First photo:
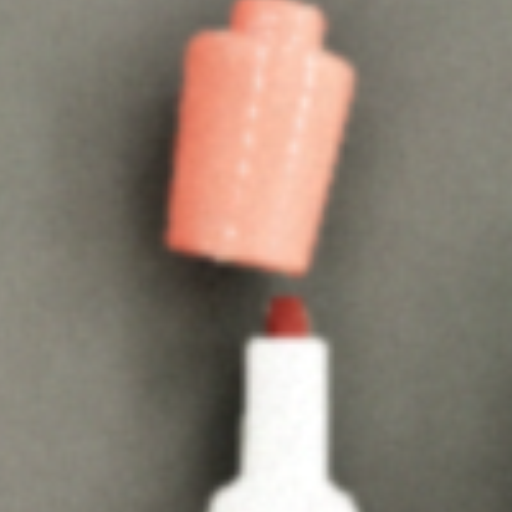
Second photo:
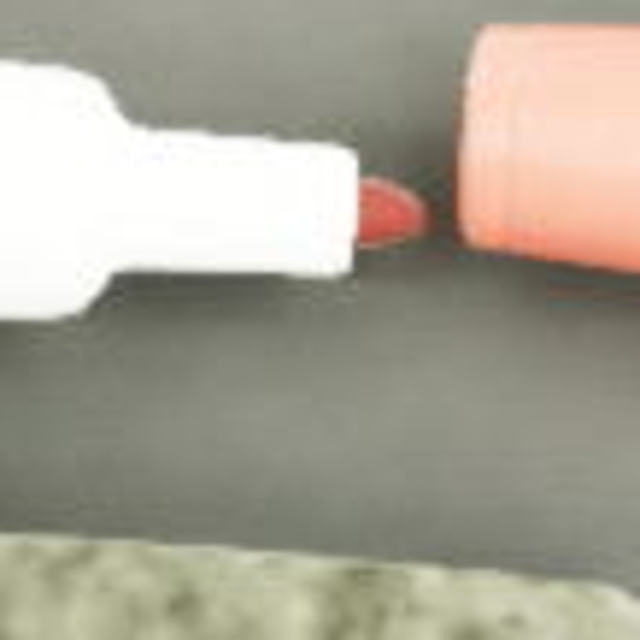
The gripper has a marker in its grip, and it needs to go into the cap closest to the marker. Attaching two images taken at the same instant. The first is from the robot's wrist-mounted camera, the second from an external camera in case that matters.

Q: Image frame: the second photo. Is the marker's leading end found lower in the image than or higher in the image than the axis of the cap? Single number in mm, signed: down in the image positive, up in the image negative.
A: 5.9
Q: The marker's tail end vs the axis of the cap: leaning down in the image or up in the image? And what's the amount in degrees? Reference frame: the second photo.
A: 1° down
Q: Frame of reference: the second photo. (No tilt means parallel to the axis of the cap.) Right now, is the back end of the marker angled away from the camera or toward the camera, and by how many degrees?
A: Toward the camera, 12 degrees
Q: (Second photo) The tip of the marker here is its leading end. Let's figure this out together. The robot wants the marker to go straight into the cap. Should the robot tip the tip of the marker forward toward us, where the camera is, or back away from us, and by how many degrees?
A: Forward toward us, 12 degrees.
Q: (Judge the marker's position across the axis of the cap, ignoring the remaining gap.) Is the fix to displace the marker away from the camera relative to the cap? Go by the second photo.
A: Yes
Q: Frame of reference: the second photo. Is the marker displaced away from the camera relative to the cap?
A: No
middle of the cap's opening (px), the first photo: [235, 260]
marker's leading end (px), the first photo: [286, 296]
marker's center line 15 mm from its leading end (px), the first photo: [285, 427]
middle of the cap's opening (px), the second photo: [474, 135]
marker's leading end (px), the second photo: [423, 216]
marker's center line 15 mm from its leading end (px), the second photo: [208, 203]
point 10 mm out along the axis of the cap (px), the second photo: [335, 124]
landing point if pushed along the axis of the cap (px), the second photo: [462, 219]
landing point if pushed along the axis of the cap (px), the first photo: [291, 272]
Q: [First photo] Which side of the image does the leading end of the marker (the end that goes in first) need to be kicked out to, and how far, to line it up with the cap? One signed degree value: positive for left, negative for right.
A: -10°
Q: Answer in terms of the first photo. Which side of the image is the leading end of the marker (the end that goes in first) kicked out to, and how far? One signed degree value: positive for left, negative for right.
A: 10°
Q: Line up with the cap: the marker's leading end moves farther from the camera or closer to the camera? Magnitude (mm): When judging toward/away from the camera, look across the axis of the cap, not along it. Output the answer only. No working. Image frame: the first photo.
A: 2.7 mm closer
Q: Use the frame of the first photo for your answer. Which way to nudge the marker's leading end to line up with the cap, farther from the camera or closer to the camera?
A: closer
